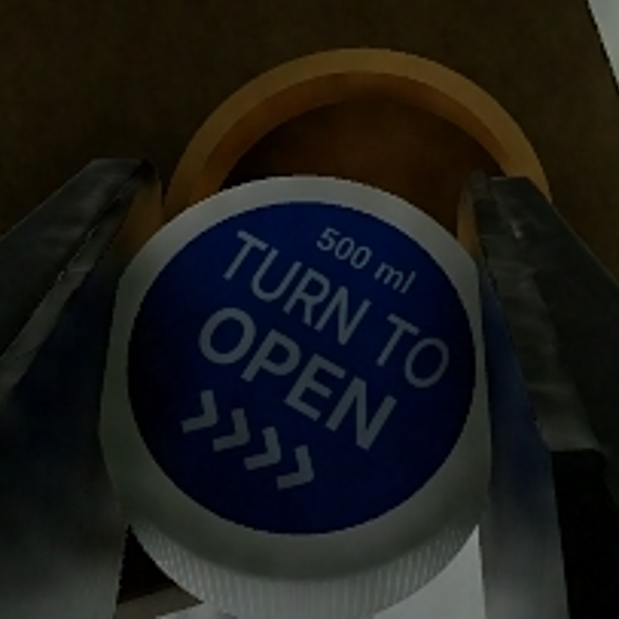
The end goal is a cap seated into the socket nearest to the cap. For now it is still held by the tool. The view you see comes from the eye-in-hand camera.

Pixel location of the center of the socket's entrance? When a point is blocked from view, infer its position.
(355, 236)
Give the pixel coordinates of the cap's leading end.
(304, 426)
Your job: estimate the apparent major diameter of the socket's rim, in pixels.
348 px
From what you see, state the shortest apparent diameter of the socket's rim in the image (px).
337 px
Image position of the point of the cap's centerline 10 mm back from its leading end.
(302, 382)
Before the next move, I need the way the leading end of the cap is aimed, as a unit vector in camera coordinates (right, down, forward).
[0.00, 0.51, 0.86]
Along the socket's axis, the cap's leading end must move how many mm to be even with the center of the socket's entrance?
Unclear when looking along the axis: about 11 to 28 mm. A look from the side would help.
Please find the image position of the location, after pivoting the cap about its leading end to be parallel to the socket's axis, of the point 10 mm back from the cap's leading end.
(288, 409)
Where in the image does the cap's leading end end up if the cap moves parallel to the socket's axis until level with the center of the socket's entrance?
(331, 453)
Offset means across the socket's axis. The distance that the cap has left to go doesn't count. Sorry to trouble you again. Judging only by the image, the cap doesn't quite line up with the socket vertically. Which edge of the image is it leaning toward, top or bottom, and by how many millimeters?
Bottom, 20 mm
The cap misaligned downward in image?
Yes
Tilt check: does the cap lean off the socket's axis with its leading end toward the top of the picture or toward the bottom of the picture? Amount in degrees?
Down, 11.1 degrees
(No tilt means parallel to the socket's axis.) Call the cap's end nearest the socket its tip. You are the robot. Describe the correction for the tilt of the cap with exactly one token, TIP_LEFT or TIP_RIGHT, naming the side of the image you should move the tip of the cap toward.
TIP_RIGHT
